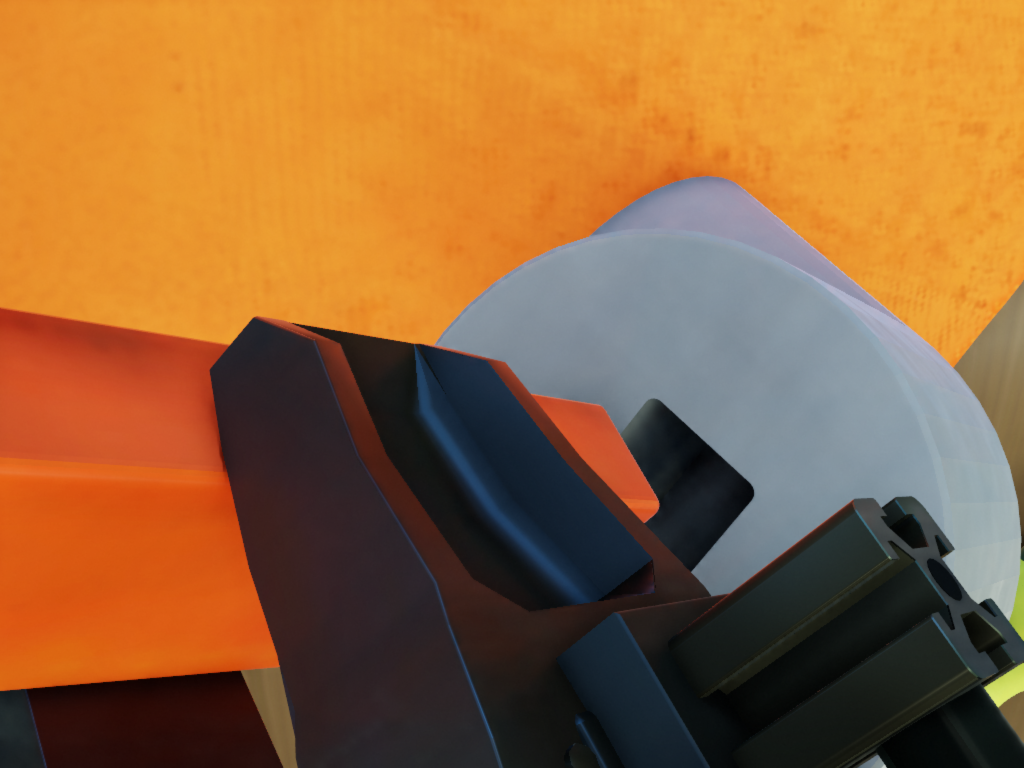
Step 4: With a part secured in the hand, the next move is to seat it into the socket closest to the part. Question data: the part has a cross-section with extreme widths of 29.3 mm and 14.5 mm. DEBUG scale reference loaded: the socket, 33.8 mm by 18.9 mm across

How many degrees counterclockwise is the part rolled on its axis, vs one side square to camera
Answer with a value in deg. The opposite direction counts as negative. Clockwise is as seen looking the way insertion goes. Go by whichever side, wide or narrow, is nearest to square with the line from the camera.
36
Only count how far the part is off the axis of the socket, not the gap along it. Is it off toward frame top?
Yes
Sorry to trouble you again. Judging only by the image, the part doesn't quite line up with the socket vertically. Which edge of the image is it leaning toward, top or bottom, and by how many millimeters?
Top, 2 mm
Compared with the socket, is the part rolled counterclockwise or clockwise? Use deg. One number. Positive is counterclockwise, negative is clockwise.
-13
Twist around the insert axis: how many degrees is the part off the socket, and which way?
13°, clockwise
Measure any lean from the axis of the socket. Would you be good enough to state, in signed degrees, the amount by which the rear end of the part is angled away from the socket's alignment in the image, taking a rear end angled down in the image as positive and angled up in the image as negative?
-3°
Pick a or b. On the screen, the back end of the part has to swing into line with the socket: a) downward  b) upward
a
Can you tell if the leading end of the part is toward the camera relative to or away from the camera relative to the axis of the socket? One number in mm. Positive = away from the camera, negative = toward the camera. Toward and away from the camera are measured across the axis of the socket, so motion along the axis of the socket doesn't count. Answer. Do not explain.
-1
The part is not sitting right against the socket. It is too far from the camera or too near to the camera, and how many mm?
Too near to the camera, by 1 mm.
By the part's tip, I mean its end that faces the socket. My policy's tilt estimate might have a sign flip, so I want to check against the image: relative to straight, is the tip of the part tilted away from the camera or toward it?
The tip is tilted toward the camera.
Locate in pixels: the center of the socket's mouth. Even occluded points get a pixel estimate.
[623, 539]
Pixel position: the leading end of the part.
[548, 529]
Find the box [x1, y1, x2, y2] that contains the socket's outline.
[502, 393, 759, 685]
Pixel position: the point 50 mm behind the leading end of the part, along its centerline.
[179, 518]
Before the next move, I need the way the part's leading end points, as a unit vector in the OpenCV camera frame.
[0.64, 0.11, 0.76]
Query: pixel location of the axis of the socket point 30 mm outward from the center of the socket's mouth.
[505, 548]
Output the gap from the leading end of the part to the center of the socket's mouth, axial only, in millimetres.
21 mm
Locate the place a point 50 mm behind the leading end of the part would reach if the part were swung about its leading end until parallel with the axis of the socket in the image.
[246, 544]
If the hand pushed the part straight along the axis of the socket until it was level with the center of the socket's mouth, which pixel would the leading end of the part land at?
[628, 525]
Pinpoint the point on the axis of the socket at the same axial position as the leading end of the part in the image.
[544, 545]
